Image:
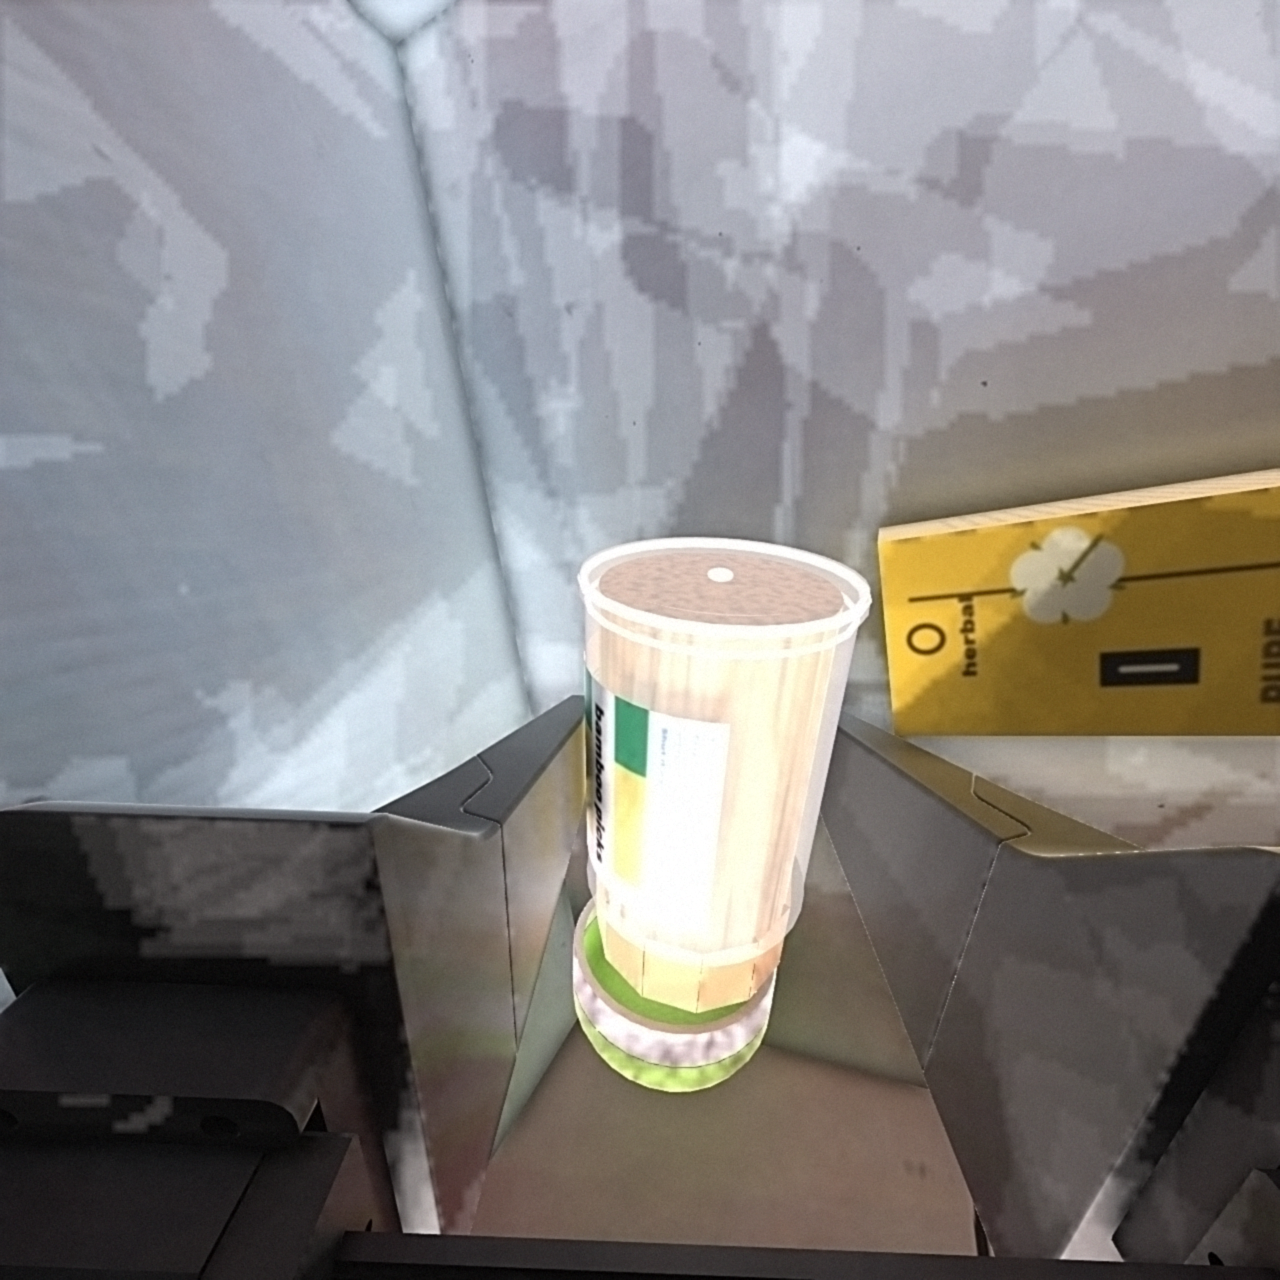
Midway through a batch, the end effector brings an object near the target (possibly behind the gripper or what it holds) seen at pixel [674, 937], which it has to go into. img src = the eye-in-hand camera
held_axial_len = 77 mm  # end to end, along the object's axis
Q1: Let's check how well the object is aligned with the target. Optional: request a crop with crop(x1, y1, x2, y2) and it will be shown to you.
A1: crop(340, 420, 1070, 1150)
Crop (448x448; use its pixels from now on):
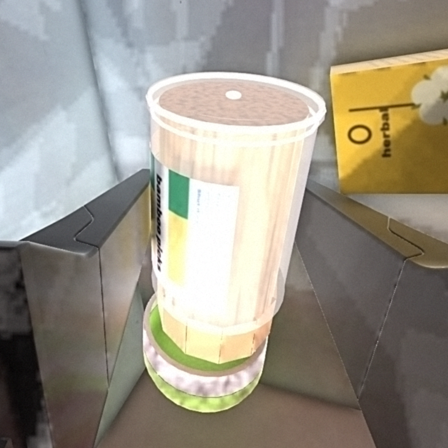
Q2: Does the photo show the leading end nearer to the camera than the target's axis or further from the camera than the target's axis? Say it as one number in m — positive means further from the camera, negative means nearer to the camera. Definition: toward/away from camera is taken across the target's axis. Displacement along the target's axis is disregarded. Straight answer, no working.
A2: -0.003
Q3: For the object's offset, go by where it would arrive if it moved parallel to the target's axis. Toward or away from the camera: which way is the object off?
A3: Toward the camera
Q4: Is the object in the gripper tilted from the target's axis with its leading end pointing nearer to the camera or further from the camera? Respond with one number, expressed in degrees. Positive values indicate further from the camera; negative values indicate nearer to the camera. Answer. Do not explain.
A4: 7.5
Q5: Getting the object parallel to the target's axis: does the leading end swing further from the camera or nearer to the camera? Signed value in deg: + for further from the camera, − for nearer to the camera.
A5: -7.5
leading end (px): (214, 304)
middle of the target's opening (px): (205, 317)
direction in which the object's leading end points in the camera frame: [-0.03, 0.91, 0.41]
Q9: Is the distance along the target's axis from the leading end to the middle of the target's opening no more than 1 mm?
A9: no
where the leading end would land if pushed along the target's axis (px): (212, 325)
